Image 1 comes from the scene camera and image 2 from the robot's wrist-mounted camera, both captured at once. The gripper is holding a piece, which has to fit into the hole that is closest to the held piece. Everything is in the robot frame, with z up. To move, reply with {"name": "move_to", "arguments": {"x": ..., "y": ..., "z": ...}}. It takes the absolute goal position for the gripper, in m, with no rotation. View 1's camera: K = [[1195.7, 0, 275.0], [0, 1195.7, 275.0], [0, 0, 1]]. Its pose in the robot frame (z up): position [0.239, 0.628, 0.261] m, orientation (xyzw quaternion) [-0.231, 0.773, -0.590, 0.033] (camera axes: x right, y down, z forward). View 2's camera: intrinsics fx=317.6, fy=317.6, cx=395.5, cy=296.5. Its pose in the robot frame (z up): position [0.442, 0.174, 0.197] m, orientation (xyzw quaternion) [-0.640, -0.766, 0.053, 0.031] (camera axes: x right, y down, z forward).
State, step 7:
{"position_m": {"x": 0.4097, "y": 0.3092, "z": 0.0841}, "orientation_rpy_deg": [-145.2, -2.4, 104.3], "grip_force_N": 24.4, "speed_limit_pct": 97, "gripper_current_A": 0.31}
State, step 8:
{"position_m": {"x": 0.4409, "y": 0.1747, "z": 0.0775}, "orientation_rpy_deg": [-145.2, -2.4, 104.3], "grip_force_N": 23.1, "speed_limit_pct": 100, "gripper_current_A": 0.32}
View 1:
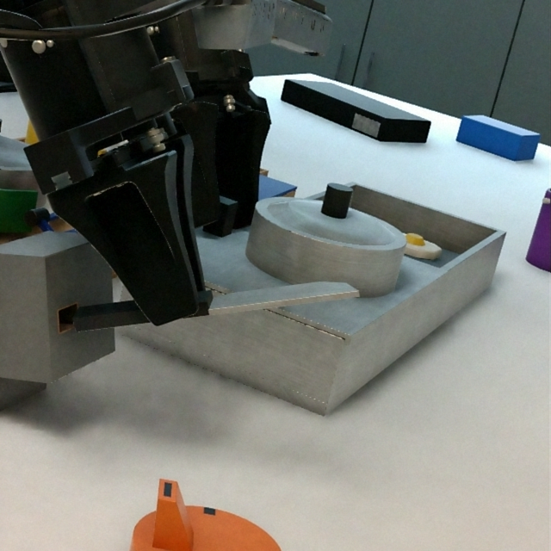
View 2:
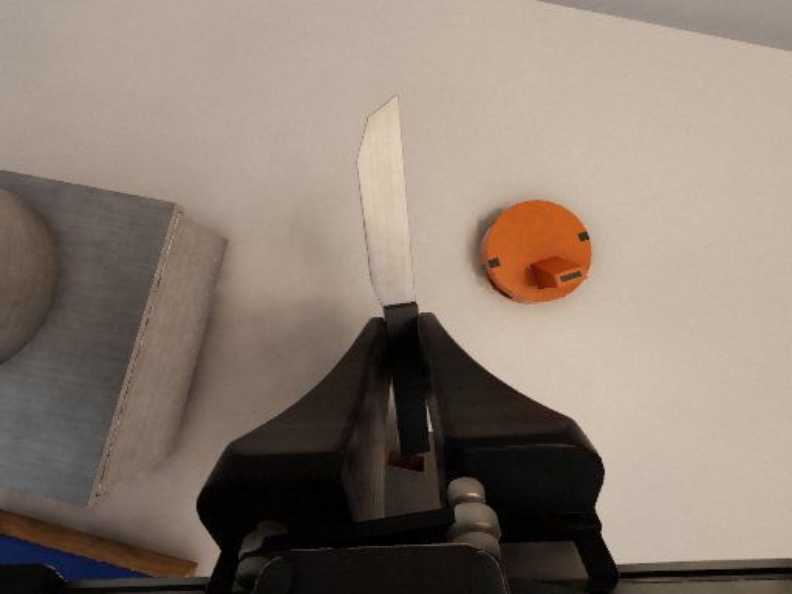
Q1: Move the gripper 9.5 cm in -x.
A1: {"name": "move_to", "arguments": {"x": 0.3459, "y": 0.1747, "z": 0.0775}}
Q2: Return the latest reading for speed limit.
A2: 100%
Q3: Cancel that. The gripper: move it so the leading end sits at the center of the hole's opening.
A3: {"name": "move_to", "arguments": {"x": 0.4468, "y": 0.1725, "z": 0.0756}}
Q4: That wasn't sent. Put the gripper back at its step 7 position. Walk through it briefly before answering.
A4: Now at {"x": 0.4409, "y": 0.1747, "z": 0.0775}
Move by {"x": -0.0312, "y": 0.1345, "z": 0.0066}
x: 0.4409 - 0.0312 = 0.4097
y: 0.1747 + 0.1345 = 0.3092
z: 0.0775 + 0.0066 = 0.0841
Answer: {"name": "move_to", "arguments": {"x": 0.4097, "y": 0.3092, "z": 0.0841}}
